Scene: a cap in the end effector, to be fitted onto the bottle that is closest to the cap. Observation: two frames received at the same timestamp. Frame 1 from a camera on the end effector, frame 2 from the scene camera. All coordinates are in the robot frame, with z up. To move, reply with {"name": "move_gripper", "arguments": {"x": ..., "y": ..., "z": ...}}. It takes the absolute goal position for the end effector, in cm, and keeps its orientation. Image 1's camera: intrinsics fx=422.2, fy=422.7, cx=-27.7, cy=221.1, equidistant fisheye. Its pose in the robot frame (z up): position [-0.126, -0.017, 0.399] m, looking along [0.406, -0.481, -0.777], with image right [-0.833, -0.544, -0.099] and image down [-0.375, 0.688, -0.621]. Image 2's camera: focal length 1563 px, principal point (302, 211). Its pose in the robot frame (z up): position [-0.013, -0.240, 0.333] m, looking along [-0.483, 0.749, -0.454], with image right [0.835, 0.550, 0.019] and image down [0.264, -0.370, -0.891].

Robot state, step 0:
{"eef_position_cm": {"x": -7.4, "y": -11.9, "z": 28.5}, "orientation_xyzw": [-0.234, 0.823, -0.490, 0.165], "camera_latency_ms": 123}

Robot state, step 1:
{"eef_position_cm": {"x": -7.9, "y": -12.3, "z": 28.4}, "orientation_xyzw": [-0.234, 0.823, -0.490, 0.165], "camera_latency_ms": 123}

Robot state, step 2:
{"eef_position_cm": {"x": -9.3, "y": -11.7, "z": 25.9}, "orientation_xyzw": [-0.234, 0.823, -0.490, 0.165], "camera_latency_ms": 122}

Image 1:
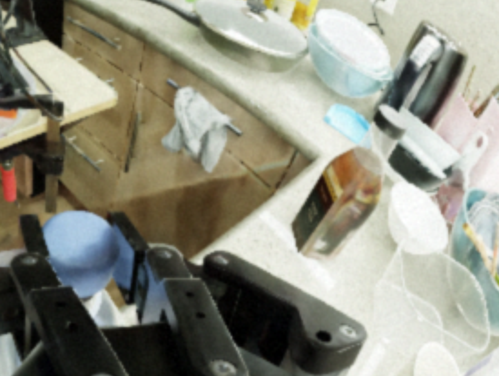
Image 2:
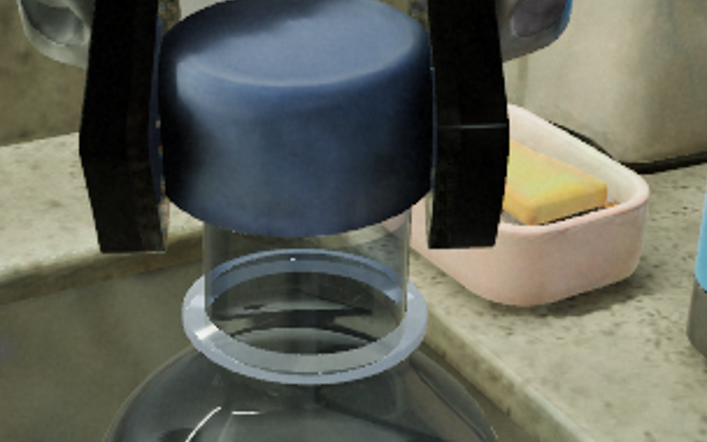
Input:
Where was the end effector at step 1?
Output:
{"x": -7.9, "y": -12.3, "z": 28.4}

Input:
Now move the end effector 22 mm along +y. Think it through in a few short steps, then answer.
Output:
Now at {"x": -9.3, "y": -11.7, "z": 25.9}
Move by {"x": 0.0, "y": 2.2, "z": 0.0}
x: -9.3 + 0.0 = -9.3
y: -11.7 + 2.2 = -9.5
z: 25.9 + 0.0 = 25.9
Answer: {"name": "move_gripper", "arguments": {"x": -9.3, "y": -9.5, "z": 25.9}}

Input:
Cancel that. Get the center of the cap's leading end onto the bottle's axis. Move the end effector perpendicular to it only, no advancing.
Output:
{"name": "move_gripper", "arguments": {"x": -9.4, "y": -11.4, "z": 25.9}}

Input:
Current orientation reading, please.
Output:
[-0.234, 0.823, -0.490, 0.165]
